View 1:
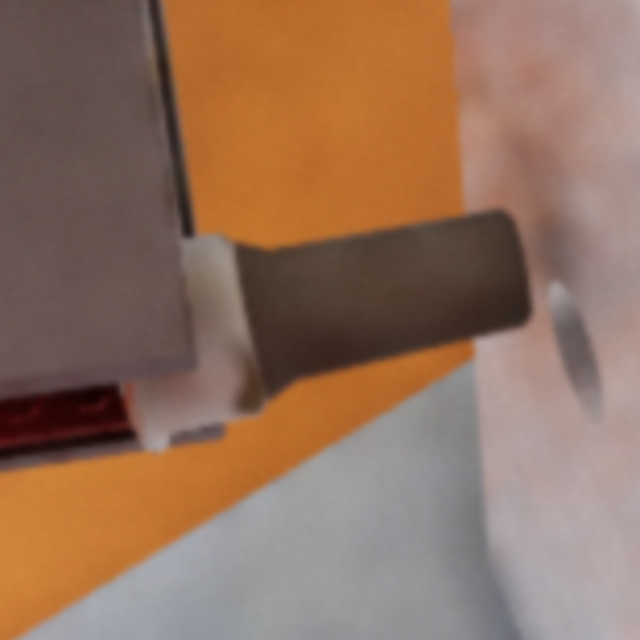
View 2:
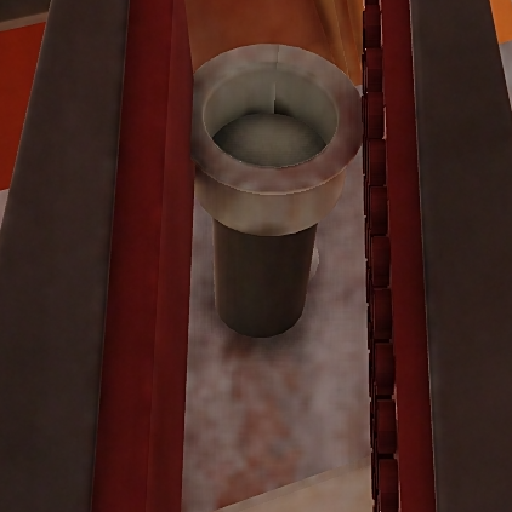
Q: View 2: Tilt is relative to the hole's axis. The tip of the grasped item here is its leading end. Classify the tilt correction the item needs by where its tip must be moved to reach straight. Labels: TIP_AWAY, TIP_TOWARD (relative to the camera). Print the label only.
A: TIP_TOWARD
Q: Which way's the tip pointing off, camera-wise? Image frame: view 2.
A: Away from the camera.
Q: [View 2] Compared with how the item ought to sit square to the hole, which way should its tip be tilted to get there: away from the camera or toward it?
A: Toward it
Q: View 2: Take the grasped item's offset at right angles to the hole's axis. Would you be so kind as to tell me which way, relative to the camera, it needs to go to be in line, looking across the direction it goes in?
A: Away from the camera
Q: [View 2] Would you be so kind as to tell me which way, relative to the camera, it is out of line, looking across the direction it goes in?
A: Toward the camera
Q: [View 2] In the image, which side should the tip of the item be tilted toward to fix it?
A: Right
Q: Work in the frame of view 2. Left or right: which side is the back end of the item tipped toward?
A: Right
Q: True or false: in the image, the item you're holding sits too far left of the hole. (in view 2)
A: True
